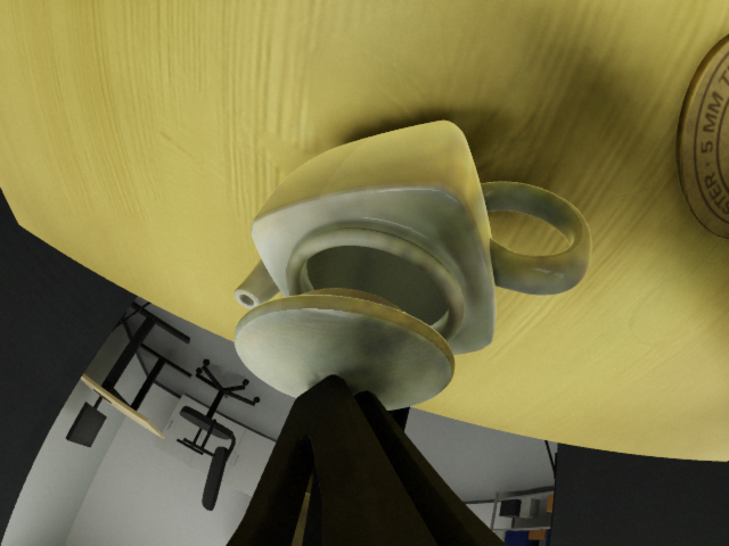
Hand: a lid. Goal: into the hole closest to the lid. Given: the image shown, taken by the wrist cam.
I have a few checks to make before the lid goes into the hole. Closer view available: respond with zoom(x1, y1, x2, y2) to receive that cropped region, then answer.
zoom(210, 150, 480, 420)
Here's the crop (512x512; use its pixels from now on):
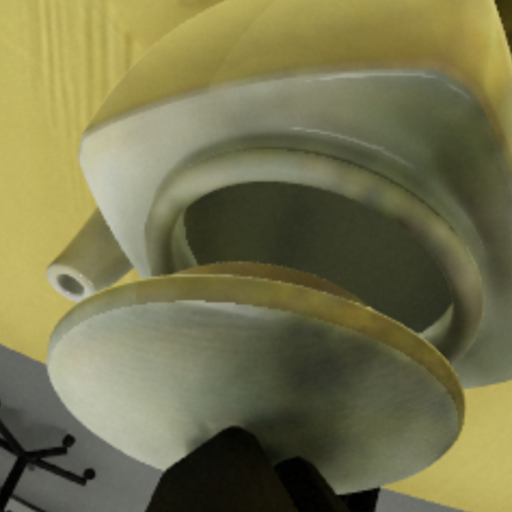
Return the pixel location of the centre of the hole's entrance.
(302, 301)
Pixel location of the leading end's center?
(262, 343)
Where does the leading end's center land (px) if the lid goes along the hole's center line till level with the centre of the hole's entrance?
(270, 323)
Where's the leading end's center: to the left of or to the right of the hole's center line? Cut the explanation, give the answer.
left
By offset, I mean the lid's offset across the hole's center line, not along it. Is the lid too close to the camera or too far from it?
Too far
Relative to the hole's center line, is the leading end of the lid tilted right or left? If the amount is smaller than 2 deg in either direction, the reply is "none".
left
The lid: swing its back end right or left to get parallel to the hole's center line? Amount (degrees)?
left, 9 deg
